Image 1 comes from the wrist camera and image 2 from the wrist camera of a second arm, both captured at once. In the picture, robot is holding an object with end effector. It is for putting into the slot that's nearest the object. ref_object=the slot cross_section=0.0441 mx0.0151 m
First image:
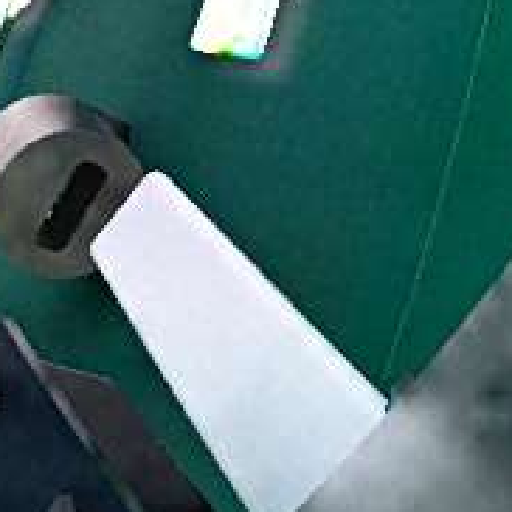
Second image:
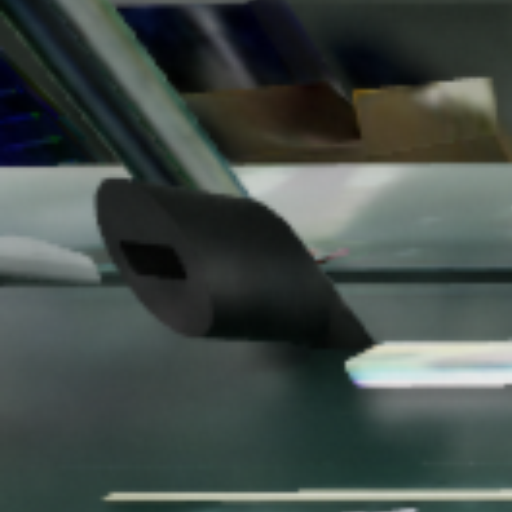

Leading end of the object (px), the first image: (130, 217)
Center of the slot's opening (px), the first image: (70, 207)
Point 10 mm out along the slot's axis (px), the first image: (76, 217)
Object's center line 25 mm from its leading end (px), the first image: (153, 247)
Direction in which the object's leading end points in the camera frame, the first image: [-0.38, -0.35, 0.86]
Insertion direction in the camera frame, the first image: [-0.39, -0.38, 0.84]
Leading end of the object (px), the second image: (65, 262)
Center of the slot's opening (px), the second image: (153, 260)
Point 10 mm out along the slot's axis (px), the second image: (126, 257)
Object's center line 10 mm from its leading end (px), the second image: (33, 258)
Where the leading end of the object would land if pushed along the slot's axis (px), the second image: (182, 273)
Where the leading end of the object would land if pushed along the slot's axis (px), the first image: (100, 175)
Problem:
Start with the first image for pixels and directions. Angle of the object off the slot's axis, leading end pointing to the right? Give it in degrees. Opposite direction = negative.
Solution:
0
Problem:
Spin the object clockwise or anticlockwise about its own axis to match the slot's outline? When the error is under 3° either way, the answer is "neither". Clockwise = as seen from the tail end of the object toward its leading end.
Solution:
Anticlockwise
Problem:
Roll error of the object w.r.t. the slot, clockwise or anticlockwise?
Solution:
Clockwise
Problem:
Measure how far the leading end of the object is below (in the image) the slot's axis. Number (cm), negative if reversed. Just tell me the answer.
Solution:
-1.25
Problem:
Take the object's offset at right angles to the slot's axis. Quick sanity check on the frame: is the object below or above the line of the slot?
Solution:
Above
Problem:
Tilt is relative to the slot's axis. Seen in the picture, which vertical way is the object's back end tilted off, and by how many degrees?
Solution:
Up, 2°
